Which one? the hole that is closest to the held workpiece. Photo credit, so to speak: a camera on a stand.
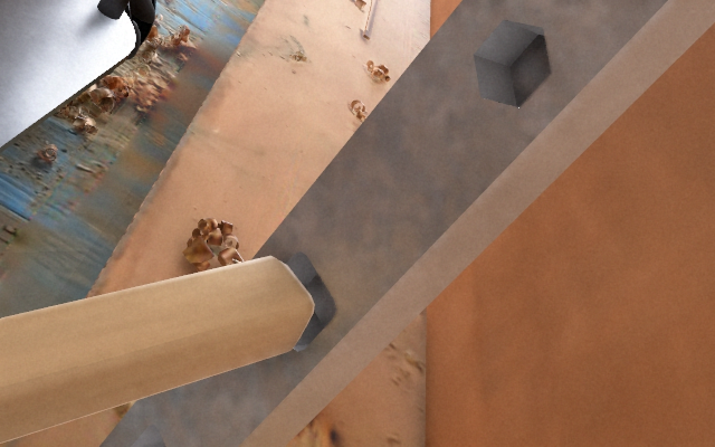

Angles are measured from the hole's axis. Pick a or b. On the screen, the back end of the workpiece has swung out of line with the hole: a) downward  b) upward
a

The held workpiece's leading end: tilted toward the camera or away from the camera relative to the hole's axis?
Toward

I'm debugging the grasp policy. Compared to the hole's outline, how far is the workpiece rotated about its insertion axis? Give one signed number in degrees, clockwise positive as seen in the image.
-6°

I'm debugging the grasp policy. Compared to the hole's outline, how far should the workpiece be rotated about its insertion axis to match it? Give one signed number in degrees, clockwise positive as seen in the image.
6°
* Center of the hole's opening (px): (299, 301)
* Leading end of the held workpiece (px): (288, 301)
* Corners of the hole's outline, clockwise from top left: (300, 246), (340, 310), (297, 357), (260, 293)
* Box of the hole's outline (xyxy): [260, 246, 340, 357]
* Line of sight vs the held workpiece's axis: 53°
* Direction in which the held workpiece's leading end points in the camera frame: [0.72, -0.15, 0.68]
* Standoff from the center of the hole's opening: 4 mm
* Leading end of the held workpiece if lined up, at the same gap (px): (288, 302)
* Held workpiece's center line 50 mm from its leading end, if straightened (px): (112, 315)
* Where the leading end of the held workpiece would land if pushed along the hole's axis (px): (299, 300)
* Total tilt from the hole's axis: 12°
